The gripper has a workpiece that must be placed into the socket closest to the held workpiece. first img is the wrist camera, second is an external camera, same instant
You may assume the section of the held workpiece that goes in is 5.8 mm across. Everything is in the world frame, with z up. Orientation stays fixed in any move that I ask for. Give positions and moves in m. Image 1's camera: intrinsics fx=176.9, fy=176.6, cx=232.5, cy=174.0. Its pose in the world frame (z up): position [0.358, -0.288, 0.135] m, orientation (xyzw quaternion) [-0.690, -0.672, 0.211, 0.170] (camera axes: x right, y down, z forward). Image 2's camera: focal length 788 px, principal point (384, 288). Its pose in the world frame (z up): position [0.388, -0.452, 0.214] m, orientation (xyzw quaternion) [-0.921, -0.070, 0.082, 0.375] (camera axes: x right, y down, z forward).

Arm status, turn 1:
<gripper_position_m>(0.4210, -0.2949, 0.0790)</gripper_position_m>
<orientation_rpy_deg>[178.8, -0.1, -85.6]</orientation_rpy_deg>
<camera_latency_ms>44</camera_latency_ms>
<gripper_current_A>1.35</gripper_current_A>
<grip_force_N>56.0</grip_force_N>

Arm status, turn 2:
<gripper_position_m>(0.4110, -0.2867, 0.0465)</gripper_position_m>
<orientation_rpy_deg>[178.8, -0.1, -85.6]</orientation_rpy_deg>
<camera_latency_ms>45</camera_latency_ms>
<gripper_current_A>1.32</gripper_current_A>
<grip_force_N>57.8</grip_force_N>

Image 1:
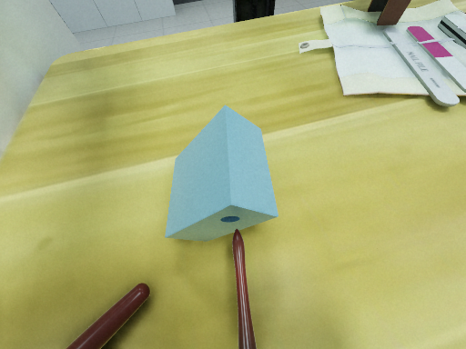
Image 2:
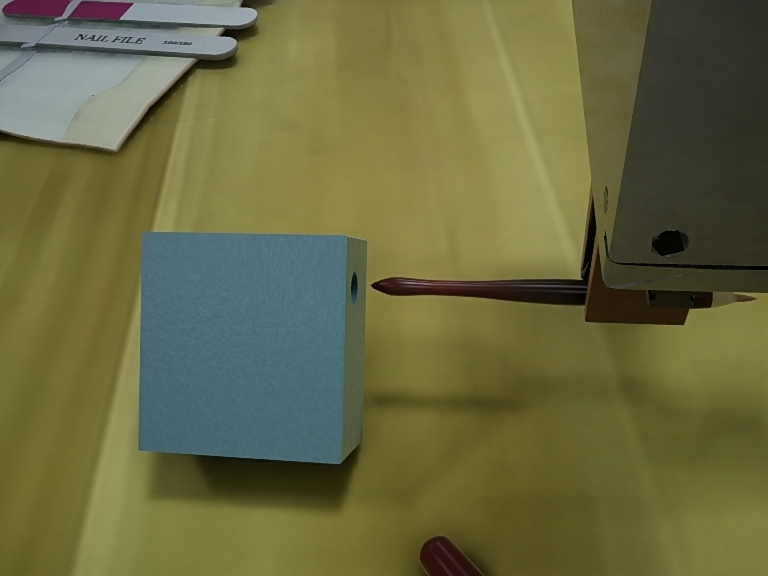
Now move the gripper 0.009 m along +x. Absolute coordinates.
(0.4200, -0.2867, 0.0465)
